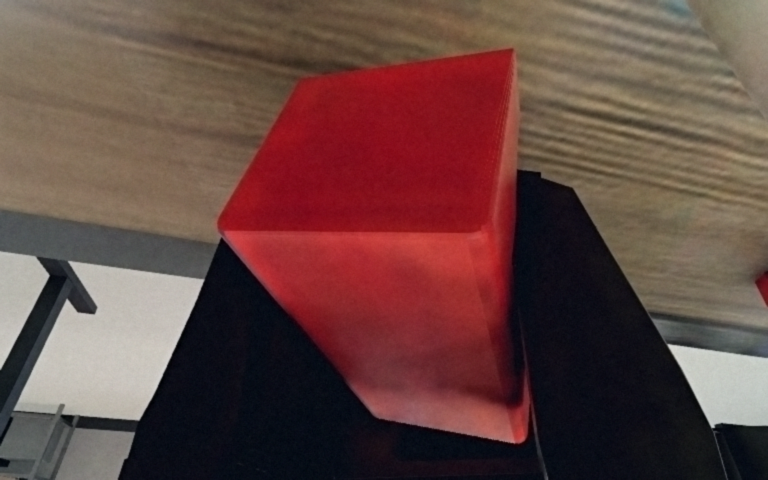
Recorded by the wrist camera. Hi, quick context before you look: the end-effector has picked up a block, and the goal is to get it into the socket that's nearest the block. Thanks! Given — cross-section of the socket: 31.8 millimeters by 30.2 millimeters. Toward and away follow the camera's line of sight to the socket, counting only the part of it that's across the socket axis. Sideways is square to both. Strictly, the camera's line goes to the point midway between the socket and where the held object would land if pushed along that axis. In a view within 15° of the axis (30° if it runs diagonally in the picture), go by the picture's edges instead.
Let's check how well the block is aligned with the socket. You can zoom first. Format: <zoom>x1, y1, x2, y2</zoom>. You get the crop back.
<zoom>230, 10, 700, 480</zoom>
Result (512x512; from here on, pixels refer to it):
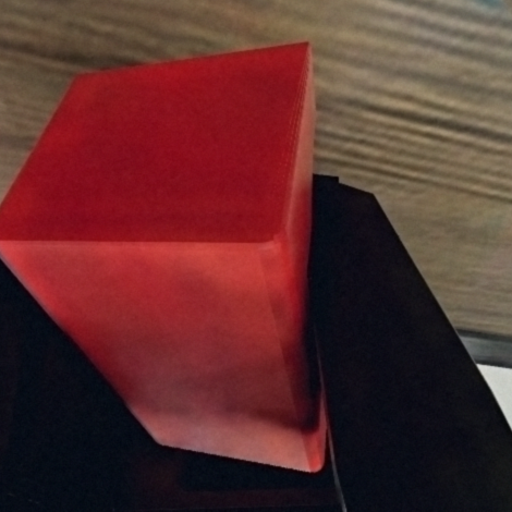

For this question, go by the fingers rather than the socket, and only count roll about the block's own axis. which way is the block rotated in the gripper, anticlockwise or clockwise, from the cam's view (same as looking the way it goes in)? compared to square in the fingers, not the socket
clockwise

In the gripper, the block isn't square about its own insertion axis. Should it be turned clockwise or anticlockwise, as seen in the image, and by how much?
anticlockwise, 13°

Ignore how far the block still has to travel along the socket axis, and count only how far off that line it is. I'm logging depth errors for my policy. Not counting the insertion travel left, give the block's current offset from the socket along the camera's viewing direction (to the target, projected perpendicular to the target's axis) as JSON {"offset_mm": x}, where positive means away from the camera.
{"offset_mm": 3.9}

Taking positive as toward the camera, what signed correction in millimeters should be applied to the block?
+3.9 mm

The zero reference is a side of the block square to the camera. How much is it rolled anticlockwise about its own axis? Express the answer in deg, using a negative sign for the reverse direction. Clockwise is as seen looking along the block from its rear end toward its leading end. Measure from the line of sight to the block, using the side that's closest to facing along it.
-29

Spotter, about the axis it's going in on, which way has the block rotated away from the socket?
Clockwise

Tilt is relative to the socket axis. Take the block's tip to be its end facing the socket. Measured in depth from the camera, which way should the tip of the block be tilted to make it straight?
Away from the camera
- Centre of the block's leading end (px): [245, 382]
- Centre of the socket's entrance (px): [254, 402]
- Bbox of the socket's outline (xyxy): [175, 321, 358, 492]
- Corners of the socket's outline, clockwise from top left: [175, 339], [326, 321], [358, 486], [175, 492]
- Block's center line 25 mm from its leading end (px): [218, 314]
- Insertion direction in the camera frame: [0.29, 0.54, 0.79]
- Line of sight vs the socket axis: 18 deg
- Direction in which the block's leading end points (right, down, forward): [0.29, 0.62, 0.73]
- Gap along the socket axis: 1.5 mm
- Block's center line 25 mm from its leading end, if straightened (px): [219, 329]
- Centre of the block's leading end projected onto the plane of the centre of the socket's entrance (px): [246, 384]
